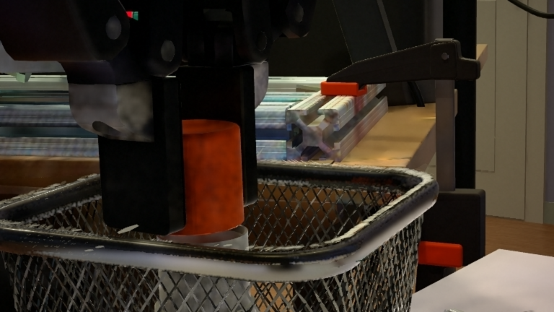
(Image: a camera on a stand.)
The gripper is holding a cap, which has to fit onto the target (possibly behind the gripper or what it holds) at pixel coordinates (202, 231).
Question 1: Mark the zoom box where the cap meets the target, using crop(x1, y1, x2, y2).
crop(90, 110, 270, 290)
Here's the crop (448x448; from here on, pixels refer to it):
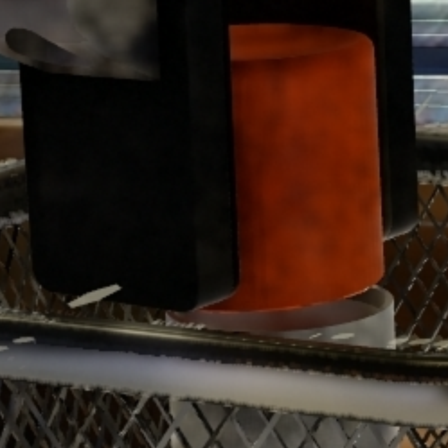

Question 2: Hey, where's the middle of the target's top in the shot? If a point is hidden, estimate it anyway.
(279, 302)

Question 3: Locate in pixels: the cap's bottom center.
(252, 279)

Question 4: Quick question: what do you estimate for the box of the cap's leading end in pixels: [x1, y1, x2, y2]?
[120, 248, 383, 313]

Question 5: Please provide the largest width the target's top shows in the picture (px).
228 px

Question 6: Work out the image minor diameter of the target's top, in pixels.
55 px

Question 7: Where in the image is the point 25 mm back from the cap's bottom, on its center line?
(241, 43)

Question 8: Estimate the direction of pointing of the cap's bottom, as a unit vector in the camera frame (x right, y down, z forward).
[0.03, 0.98, 0.18]

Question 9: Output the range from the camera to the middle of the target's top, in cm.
25.8 cm

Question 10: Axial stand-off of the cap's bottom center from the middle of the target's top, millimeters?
3.1 mm

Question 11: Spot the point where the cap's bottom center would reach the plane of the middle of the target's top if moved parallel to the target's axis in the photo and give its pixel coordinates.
(253, 307)

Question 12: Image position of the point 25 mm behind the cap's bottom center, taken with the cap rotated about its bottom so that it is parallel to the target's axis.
(242, 42)

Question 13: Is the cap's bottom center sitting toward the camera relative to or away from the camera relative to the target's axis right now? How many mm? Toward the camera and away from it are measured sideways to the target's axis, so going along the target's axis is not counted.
toward, 1.6 mm
